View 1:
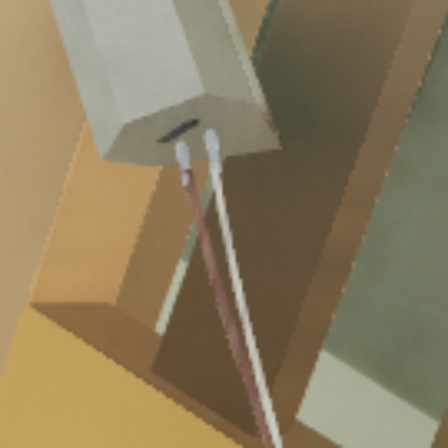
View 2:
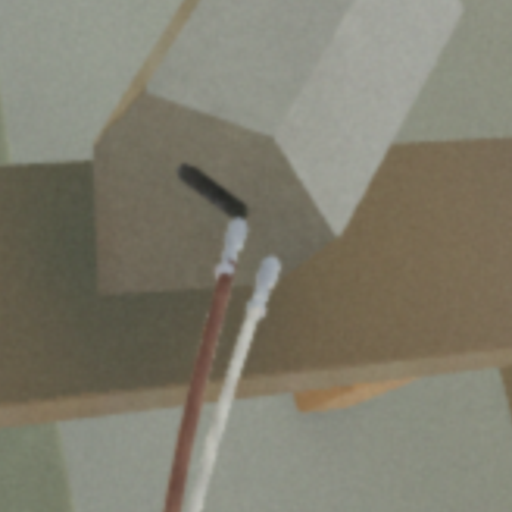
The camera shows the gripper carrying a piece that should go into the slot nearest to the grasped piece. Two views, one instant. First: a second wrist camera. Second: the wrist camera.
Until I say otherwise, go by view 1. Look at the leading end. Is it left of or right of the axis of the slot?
Right
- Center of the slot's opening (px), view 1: [178, 131]
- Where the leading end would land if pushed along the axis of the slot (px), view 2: [273, 209]

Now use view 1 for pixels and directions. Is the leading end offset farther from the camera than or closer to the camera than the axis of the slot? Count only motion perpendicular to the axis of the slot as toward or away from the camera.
Closer

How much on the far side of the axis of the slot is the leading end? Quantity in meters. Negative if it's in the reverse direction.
-0.0057

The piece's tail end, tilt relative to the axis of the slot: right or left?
Left

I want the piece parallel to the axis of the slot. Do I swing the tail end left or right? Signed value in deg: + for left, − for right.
-5
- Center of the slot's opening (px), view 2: [212, 192]
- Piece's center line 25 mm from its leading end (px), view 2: [202, 444]
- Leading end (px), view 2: [256, 240]
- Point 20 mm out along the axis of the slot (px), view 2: [111, 362]
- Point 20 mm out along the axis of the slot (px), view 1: [220, 254]
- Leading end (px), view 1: [194, 136]
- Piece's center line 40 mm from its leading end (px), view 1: [252, 379]

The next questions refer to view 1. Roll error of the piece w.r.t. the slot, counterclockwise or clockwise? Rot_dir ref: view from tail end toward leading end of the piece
Clockwise

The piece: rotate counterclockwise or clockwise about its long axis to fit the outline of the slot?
Counterclockwise

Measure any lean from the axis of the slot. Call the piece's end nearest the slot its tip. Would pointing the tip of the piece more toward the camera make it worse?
No

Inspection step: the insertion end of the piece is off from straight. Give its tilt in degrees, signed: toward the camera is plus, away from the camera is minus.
-19°
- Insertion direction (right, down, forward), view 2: [0.42, -0.79, 0.44]
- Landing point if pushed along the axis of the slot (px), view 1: [186, 114]
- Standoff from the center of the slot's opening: 0.0037 m

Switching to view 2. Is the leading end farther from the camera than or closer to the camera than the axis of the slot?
Closer

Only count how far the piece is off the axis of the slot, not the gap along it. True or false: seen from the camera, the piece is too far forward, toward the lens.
True
